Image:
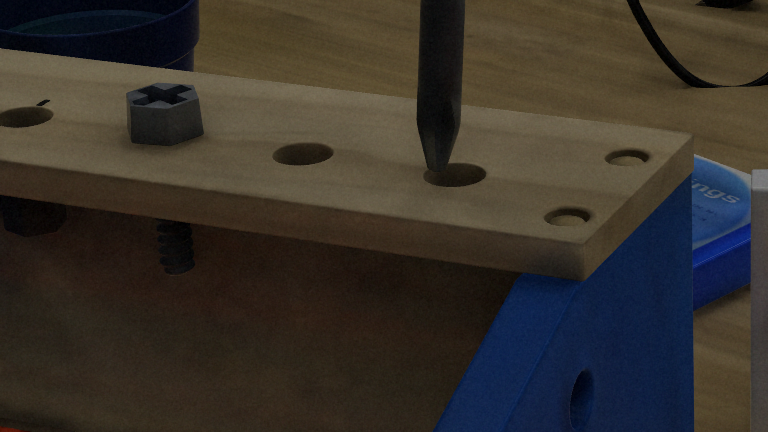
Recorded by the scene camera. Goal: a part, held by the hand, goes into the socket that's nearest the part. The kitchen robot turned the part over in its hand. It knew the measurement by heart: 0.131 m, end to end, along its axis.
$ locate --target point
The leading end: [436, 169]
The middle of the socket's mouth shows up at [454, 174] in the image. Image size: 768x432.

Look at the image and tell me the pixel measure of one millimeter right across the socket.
4.3

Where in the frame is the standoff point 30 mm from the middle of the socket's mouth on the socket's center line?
[449, 54]

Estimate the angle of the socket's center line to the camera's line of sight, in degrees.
68

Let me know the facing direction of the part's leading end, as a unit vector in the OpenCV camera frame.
[-0.03, 0.93, 0.36]

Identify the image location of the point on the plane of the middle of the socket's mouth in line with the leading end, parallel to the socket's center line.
[437, 179]

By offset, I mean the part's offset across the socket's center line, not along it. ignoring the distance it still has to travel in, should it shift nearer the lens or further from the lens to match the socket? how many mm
further from the lens, 3 mm

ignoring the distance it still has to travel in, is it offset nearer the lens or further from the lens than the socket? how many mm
nearer the lens, 3 mm

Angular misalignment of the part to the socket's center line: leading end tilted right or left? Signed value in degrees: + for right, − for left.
-5

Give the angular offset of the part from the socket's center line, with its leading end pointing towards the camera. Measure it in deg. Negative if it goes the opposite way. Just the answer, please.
2
